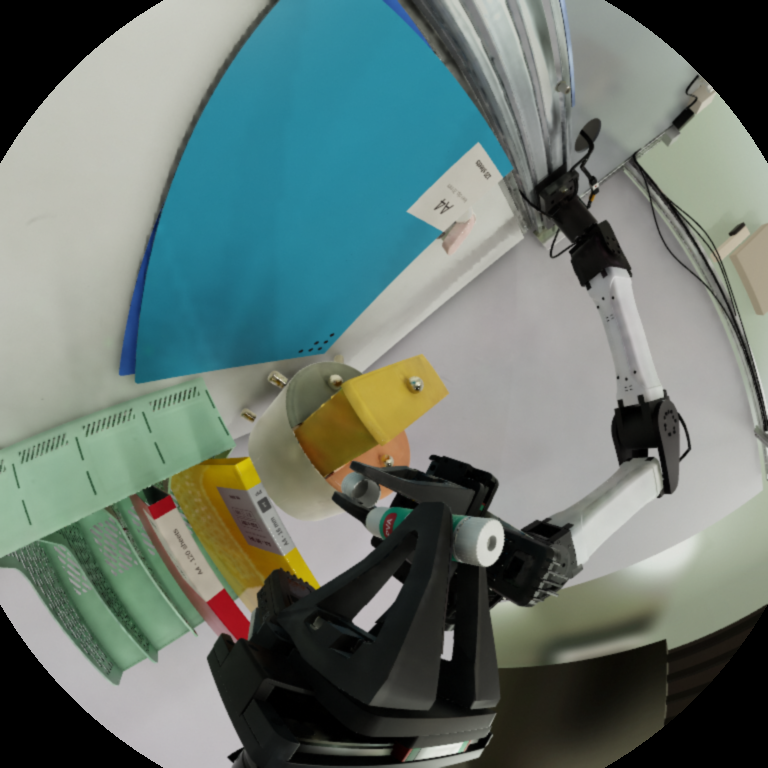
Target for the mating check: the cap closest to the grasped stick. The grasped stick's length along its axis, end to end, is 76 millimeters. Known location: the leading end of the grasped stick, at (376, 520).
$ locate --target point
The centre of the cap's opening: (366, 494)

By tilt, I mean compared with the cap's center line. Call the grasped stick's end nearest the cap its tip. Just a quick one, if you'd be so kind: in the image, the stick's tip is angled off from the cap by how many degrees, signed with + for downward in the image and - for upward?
+10°
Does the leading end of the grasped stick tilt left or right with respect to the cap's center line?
Left
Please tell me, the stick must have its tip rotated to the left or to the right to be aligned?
To the right.
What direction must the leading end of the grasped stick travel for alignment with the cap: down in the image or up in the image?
Up
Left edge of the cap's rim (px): (352, 495)
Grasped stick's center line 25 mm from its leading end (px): (405, 527)
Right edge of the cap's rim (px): (379, 492)
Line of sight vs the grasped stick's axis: 36°
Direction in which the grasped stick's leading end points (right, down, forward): [-0.58, 0.22, 0.78]
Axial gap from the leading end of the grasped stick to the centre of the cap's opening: 18.5 mm
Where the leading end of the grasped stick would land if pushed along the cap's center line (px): (364, 510)
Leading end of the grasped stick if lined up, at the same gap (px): (379, 503)
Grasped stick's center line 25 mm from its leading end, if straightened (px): (398, 538)
